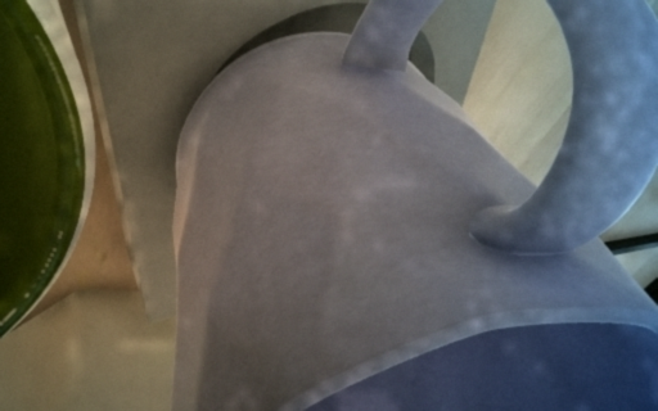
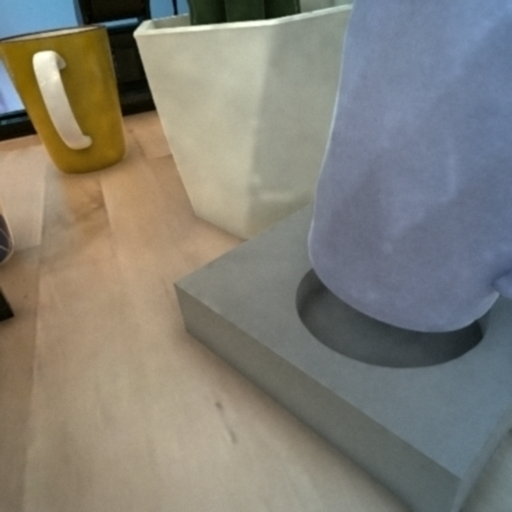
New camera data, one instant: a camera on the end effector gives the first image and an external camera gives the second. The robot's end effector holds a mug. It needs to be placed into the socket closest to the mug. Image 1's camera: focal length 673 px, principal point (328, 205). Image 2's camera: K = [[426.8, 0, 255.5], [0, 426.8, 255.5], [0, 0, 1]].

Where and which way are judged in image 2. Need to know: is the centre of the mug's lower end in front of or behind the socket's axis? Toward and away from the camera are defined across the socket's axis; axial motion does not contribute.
Behind

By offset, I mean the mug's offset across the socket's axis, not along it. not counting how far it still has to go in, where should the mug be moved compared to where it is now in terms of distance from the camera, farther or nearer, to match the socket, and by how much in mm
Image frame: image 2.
nearer, 6.2 mm

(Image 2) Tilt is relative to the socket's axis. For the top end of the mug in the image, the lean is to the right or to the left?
right

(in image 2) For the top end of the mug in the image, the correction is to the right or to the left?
left
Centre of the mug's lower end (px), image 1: (310, 152)
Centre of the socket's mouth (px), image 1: (318, 119)
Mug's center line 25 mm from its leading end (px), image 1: (334, 209)
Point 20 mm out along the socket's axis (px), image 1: (348, 169)
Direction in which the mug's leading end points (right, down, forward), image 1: [-0.25, -0.60, 0.76]
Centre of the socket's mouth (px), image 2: (387, 297)
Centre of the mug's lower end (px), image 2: (393, 268)
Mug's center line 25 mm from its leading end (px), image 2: (417, 213)
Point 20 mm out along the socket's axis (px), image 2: (390, 254)
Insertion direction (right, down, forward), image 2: [0.11, 0.83, 0.55]
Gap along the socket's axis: 9.6 mm
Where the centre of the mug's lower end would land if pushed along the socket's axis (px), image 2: (391, 287)
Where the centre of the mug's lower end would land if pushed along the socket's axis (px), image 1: (297, 129)

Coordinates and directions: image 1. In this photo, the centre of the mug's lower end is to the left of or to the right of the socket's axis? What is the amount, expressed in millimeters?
6.3 mm left

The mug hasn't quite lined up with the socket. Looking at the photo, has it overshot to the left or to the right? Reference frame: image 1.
It has overshot to the left.
